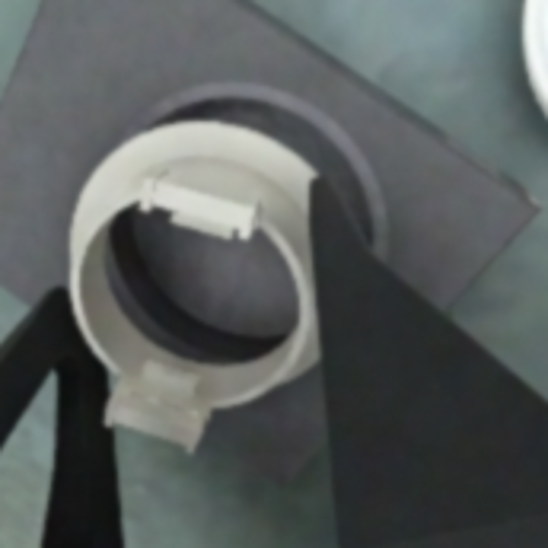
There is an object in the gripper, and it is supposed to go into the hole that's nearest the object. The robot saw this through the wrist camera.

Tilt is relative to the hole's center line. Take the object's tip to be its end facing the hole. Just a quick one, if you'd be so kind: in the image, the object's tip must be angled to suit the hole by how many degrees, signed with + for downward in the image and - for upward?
+3°

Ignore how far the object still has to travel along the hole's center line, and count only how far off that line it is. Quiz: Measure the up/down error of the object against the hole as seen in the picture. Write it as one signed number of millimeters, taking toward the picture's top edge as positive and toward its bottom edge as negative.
-2.3 mm

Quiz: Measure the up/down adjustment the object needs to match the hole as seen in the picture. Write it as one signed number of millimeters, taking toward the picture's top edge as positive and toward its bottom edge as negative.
+2.3 mm

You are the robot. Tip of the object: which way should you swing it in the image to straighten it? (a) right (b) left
a

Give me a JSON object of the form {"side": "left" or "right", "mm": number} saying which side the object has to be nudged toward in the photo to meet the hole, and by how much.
{"side": "right", "mm": 1.4}

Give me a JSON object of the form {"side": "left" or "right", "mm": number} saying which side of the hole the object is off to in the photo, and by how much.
{"side": "left", "mm": 1.4}
